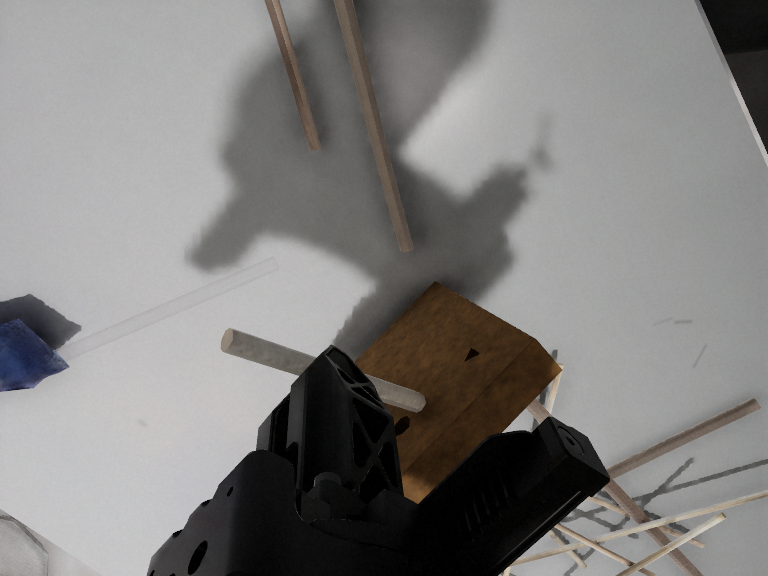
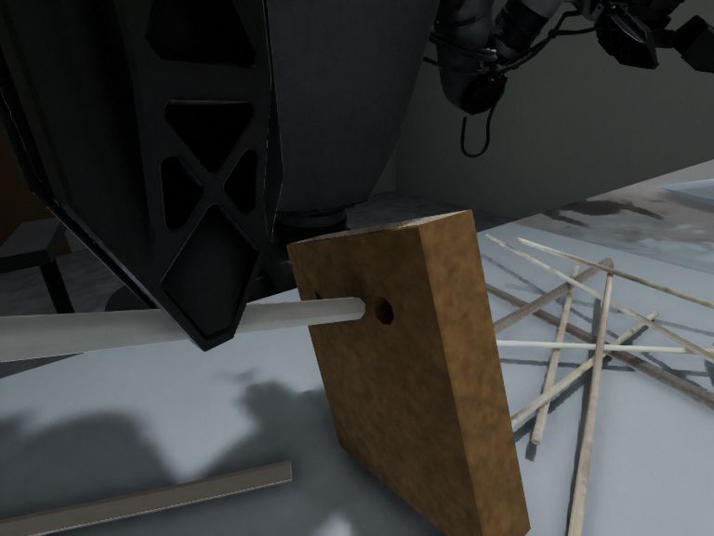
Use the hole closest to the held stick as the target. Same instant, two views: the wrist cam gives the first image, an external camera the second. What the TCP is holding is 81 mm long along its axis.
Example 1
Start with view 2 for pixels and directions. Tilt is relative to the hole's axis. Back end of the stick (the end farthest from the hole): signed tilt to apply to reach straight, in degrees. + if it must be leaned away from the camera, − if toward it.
23°
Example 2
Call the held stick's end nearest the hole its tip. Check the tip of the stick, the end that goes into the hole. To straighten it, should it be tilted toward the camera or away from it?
Toward the camera
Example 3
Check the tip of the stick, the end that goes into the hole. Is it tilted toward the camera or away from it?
Away from it
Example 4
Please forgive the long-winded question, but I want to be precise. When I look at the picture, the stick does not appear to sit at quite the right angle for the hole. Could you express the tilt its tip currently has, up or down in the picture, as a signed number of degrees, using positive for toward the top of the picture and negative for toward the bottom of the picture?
-11°
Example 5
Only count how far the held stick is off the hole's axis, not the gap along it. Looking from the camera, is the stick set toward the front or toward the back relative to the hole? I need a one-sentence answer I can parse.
It is set toward the back.
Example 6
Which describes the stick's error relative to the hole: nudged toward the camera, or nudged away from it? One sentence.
It's nudged away from the camera.
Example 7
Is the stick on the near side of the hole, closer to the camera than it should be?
No
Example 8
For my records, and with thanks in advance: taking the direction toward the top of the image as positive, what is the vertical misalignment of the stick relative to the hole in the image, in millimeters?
+3.6 mm
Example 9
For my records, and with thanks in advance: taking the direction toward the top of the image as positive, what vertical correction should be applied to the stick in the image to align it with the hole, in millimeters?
-3.6 mm
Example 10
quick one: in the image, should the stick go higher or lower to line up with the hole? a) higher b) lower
b
